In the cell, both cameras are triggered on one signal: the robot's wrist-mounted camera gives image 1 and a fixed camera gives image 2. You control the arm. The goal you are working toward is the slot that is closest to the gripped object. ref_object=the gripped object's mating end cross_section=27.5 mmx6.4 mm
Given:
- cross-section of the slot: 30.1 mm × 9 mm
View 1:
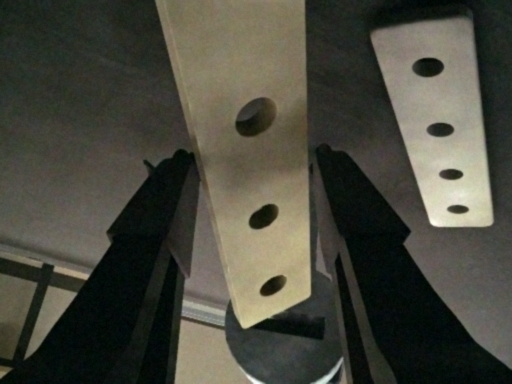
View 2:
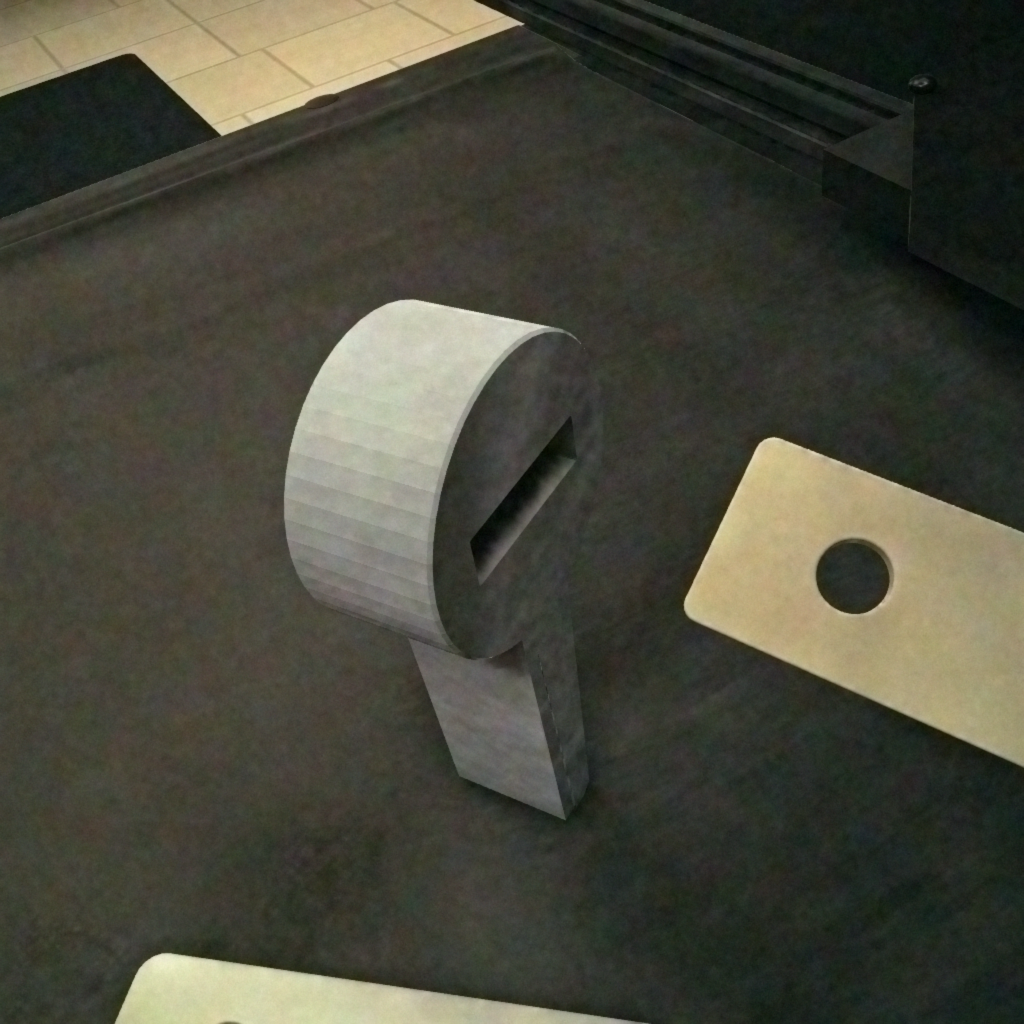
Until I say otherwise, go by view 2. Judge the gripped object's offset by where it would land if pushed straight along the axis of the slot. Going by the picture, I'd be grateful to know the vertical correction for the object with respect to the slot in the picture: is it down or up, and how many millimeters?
Down, 3.4 mm

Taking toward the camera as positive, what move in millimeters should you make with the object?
1.4 mm

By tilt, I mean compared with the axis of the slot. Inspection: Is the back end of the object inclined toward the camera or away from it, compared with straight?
The back end is inclined 12° away from the camera.

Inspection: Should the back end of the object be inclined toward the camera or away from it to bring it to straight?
The back end should be inclined 12° toward the camera.

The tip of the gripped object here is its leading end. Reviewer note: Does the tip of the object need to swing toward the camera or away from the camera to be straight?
The tip needs to swing 12° away from the camera.

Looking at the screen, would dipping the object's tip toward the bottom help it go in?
Yes
